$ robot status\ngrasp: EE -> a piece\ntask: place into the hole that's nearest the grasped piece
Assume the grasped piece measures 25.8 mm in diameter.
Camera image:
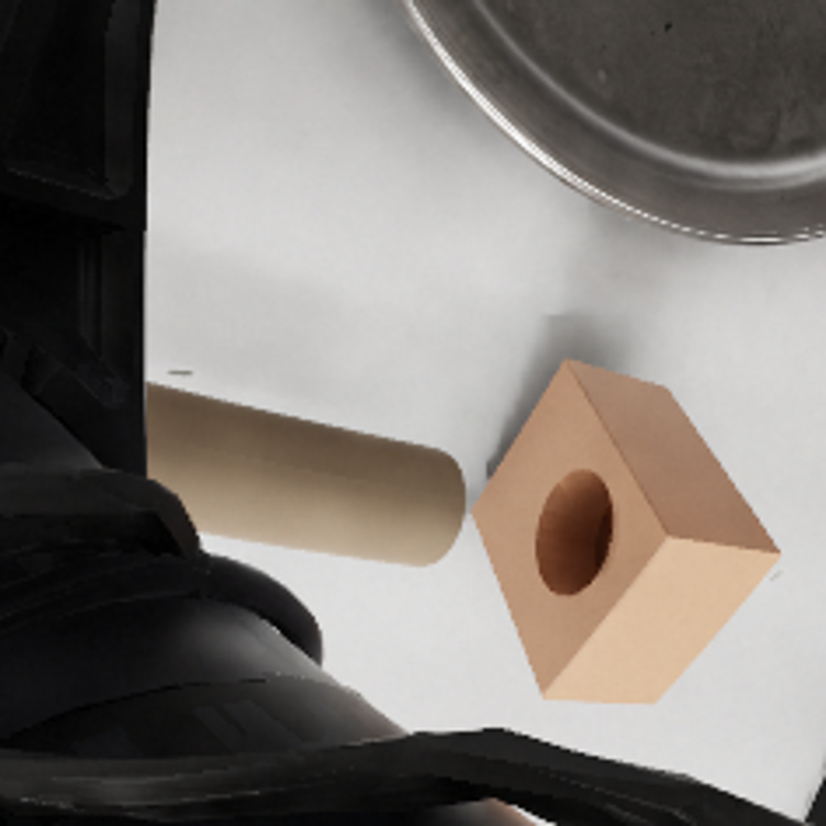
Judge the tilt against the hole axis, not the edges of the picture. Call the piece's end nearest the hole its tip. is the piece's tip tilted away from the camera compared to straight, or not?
yes
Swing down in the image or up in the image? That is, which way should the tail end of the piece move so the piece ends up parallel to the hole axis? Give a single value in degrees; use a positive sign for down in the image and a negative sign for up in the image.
-1
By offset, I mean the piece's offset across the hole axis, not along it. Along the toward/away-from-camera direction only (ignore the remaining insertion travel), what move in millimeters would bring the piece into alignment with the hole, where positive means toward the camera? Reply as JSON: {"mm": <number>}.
{"mm": 3.5}
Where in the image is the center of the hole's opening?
(572, 532)
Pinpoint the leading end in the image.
(436, 509)
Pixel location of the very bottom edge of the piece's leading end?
(425, 567)
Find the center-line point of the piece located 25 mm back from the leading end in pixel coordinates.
(333, 491)
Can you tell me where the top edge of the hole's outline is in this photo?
(584, 468)
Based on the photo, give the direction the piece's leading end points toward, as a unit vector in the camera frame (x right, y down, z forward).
[0.84, 0.28, 0.47]
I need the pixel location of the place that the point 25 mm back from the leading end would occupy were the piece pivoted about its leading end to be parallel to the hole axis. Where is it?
(328, 487)
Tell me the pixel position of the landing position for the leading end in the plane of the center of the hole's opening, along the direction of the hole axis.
(563, 533)
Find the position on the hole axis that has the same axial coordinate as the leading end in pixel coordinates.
(444, 508)
